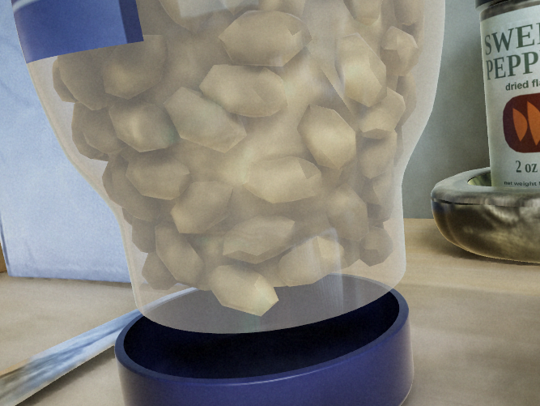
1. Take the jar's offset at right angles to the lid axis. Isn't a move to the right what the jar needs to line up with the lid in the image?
No
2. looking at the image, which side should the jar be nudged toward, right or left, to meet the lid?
left
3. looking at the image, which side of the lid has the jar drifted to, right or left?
right
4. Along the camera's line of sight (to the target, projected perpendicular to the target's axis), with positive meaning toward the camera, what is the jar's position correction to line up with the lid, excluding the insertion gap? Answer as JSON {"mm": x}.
{"mm": 1.3}
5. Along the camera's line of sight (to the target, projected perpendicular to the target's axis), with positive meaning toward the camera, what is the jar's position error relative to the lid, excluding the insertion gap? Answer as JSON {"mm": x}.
{"mm": -1.3}
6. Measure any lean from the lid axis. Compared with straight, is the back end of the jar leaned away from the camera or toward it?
Toward the camera
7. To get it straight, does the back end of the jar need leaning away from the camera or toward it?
Away from the camera
